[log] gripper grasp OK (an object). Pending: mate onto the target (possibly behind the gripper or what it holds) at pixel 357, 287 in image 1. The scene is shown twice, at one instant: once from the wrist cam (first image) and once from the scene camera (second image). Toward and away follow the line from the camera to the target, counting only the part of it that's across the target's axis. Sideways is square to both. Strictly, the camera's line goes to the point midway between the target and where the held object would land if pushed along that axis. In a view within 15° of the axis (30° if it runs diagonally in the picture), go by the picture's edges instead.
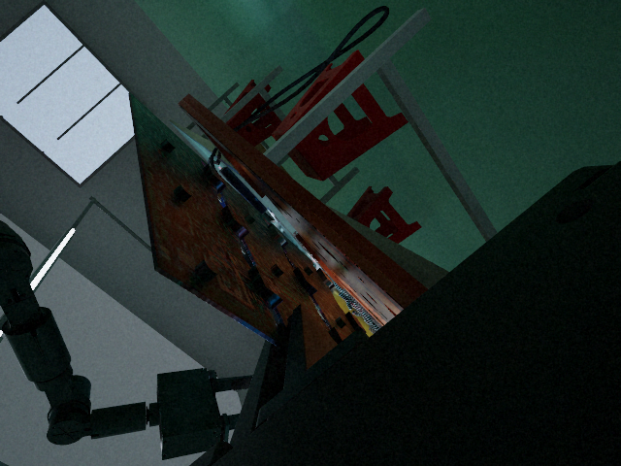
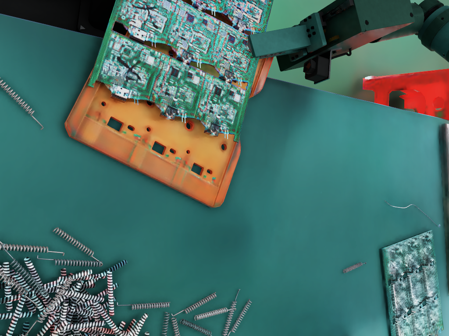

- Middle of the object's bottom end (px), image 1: [295, 272]
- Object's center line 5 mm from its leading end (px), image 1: [288, 278]
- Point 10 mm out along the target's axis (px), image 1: [344, 300]
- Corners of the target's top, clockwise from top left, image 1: [196, 116], [428, 321], [496, 435], [335, 277]
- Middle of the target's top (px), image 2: [189, 80]
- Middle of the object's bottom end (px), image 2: [194, 46]
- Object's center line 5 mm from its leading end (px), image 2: [196, 45]
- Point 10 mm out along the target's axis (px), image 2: [194, 78]
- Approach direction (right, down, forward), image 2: [-0.58, 0.07, 0.81]
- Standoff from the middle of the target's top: 19 mm
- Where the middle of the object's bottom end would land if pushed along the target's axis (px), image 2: [186, 52]
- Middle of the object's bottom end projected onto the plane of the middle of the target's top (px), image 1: [321, 248]

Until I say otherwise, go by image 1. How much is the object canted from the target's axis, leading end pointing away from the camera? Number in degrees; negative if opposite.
-8

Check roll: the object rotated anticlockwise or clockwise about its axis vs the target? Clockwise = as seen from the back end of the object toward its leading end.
Anticlockwise

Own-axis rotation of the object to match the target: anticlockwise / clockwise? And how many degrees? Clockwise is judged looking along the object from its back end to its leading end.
8° clockwise

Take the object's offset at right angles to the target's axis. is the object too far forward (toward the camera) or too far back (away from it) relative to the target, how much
too far forward, 11 mm

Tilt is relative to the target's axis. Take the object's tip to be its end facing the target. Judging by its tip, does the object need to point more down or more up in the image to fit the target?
up

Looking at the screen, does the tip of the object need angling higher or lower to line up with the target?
Higher

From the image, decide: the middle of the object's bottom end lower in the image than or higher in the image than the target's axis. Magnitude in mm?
29 mm higher

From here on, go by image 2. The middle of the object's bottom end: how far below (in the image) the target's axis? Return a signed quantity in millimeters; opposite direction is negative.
-28

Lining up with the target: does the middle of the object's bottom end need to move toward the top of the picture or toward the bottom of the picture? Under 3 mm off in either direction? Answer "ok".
Down
